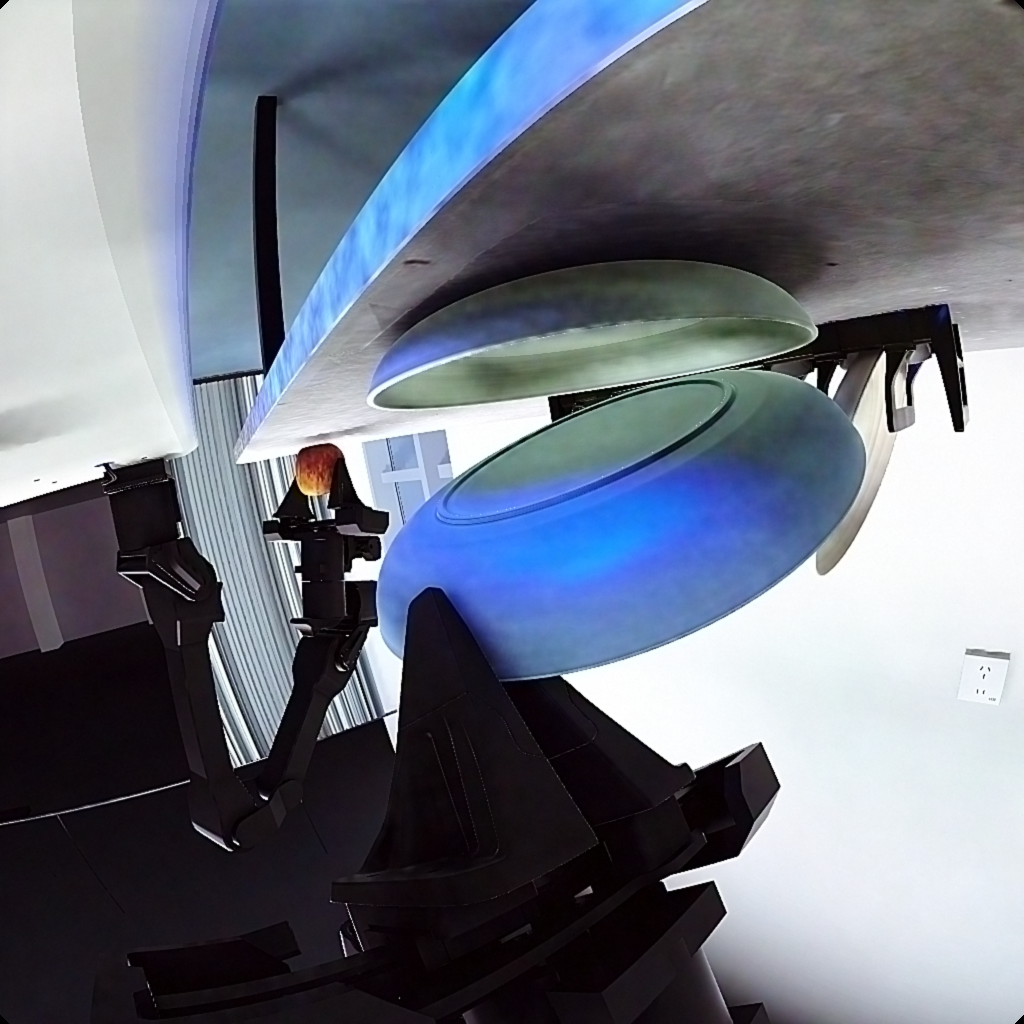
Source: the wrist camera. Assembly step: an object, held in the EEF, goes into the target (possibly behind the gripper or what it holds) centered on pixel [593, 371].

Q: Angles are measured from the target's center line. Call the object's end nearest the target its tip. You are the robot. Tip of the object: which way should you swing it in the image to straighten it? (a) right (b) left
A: a
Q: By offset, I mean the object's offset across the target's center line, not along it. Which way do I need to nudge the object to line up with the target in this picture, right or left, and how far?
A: Right, 9.9 mm
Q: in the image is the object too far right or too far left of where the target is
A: too far left
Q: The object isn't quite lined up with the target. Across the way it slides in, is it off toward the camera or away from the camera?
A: toward
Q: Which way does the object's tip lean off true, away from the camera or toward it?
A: Toward
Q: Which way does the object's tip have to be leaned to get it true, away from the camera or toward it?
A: Away
